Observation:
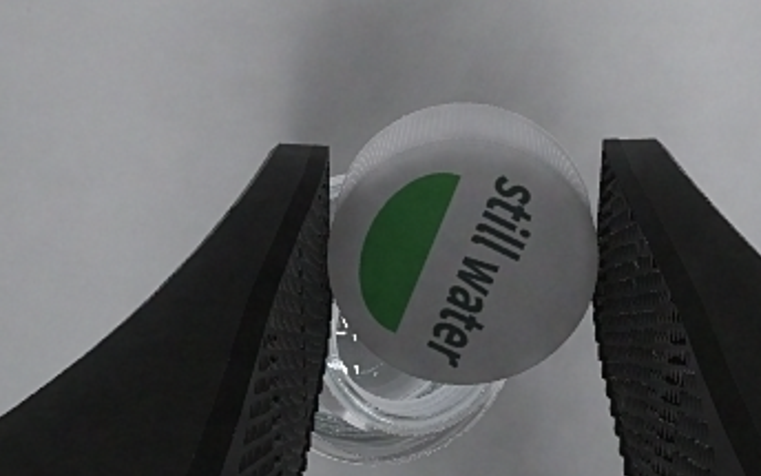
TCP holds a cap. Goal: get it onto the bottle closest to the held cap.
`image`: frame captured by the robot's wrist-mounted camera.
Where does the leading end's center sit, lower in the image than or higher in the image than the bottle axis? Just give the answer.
higher

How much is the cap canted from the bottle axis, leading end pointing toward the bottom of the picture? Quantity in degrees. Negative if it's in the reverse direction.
-26.7

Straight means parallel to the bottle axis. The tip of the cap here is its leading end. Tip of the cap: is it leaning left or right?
Right.
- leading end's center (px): (463, 223)
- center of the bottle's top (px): (415, 333)
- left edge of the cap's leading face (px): (336, 215)
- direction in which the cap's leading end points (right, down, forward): [-0.01, -0.25, 0.97]

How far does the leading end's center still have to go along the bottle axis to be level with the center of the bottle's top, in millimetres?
Unclear from nearly end-on: probably 7 to 23 mm. A look from the side would settle it.
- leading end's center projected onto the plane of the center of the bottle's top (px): (442, 229)
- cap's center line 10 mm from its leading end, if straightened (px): (477, 219)
